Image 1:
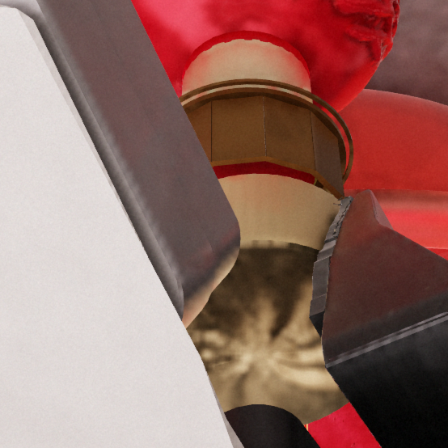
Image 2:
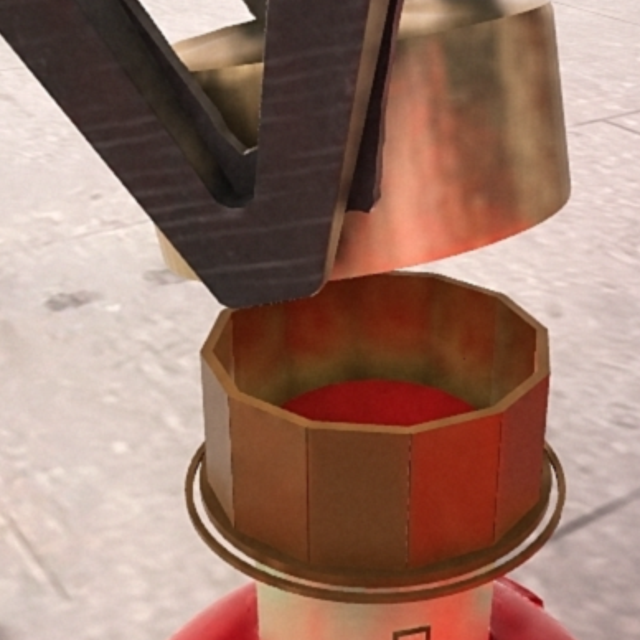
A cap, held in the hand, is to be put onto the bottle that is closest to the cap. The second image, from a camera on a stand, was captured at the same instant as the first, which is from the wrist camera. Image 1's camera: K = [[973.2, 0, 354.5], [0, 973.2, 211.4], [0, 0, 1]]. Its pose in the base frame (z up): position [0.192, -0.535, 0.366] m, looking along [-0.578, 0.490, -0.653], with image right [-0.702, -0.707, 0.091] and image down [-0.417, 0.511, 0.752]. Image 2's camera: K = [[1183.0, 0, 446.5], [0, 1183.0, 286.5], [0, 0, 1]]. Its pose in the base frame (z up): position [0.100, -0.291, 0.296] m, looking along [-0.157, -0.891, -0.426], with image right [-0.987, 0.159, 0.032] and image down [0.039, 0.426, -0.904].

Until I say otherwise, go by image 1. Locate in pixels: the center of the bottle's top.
(252, 224)
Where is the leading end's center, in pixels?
(256, 270)
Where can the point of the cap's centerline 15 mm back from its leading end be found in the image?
(258, 319)
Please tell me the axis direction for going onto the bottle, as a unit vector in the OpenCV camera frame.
[-0.09, -0.75, 0.65]
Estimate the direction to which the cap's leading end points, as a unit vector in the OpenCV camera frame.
[-0.10, -0.58, 0.81]
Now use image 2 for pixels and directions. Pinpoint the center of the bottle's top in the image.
(379, 339)
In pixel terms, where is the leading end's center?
(369, 221)
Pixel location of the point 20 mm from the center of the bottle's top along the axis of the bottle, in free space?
(380, 182)
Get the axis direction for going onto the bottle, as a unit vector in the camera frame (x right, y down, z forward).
[-0.03, 0.90, 0.43]
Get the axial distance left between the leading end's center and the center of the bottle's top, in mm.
14 mm
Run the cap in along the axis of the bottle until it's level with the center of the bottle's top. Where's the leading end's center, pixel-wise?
(368, 330)
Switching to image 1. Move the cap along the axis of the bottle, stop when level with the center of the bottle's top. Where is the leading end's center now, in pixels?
(255, 217)
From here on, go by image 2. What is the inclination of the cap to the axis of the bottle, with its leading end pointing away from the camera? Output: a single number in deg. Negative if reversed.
-9
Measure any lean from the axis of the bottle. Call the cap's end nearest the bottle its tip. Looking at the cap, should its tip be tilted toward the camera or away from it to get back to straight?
away
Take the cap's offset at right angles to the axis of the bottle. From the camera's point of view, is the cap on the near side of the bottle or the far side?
The far side.
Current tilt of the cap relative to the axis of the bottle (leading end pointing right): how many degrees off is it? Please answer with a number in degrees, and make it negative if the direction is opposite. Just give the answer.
10
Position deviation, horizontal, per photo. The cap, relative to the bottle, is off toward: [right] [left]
Left
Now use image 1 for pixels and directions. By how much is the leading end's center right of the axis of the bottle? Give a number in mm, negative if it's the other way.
1
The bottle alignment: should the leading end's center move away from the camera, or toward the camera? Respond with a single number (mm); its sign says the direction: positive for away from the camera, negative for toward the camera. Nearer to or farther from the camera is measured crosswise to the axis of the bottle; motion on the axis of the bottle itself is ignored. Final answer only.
2
